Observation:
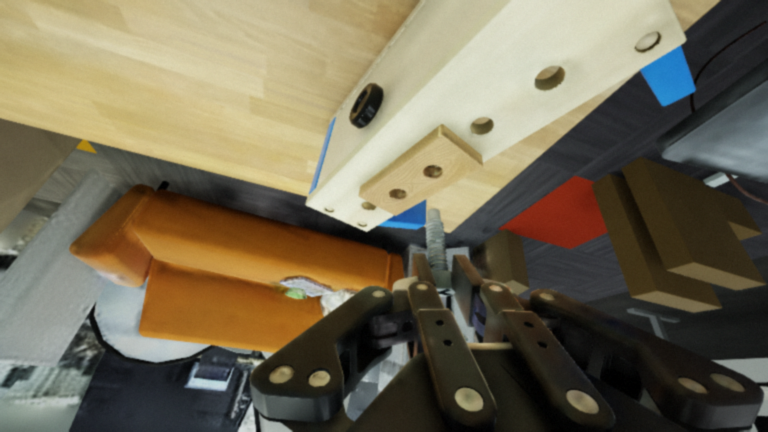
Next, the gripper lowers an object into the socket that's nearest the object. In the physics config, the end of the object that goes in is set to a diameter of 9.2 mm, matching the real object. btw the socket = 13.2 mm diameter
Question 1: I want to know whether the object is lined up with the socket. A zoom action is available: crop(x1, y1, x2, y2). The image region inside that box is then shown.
crop(370, 120, 520, 270)
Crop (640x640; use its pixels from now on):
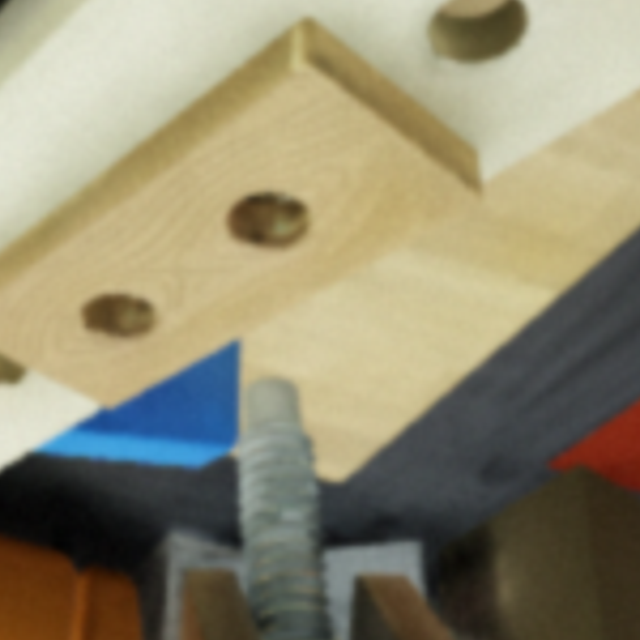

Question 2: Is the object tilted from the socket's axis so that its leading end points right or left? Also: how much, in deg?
left, 5°

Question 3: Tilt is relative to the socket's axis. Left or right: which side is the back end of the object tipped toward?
Right

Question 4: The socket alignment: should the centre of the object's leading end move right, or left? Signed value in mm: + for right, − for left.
-0.7

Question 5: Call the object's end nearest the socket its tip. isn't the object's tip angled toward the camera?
yes

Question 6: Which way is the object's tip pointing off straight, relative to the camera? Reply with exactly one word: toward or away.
toward

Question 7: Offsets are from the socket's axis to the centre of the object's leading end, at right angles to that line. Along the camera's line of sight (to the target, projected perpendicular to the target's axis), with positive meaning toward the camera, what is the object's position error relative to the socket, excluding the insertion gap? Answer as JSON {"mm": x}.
{"mm": -4.9}

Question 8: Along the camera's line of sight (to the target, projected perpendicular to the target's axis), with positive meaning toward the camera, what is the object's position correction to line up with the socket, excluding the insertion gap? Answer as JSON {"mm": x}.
{"mm": 4.9}

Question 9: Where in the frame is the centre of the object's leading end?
(270, 389)

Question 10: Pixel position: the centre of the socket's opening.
(268, 222)

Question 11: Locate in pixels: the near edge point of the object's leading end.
(270, 375)

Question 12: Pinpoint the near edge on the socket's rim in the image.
(268, 194)

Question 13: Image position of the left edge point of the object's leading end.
(241, 391)

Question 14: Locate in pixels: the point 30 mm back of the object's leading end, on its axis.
(285, 576)

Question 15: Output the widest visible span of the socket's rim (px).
84 px

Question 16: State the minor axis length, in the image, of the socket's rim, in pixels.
54 px

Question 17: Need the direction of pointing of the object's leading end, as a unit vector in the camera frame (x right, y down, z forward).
[0.02, -0.87, 0.50]

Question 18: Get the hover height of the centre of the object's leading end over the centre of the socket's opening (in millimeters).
28.6 mm

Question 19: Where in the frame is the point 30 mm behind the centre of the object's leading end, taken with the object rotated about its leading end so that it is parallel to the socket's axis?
(267, 573)

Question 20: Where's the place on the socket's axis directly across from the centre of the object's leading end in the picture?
(265, 371)
